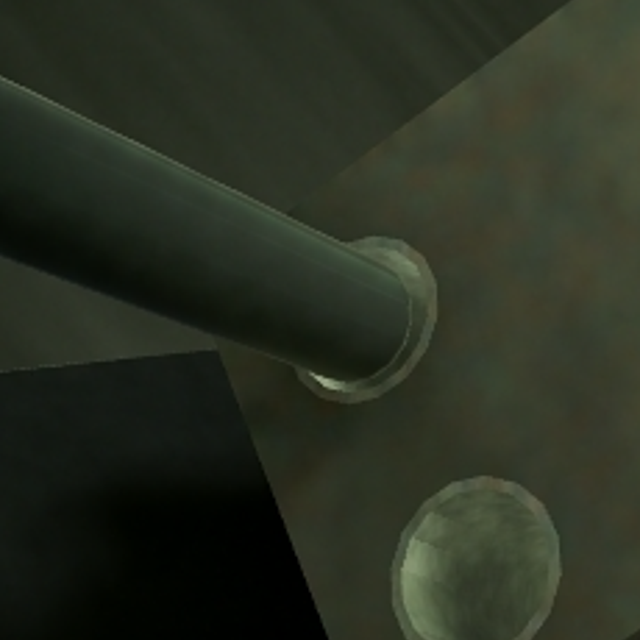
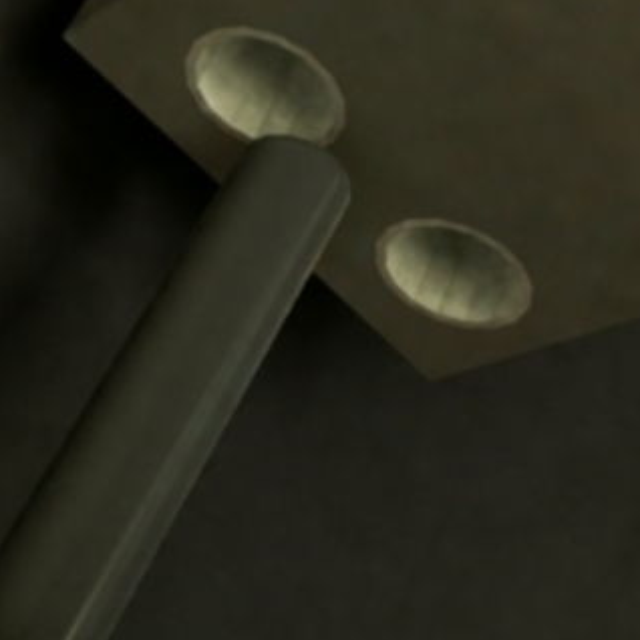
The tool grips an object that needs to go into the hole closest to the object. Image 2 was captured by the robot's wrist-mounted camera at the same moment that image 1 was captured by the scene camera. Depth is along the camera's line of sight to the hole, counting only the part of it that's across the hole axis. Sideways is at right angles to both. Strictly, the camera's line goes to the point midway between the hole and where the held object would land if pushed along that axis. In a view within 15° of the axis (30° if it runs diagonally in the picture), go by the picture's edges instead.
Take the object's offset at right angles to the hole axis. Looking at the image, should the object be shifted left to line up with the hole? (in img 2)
Yes
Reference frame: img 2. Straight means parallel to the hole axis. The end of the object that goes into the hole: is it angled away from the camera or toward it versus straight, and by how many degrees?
Toward the camera, 5°
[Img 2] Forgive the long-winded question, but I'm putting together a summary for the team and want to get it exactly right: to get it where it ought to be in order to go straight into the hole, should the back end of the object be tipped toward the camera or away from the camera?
Toward
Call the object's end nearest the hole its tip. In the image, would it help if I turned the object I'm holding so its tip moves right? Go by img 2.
No
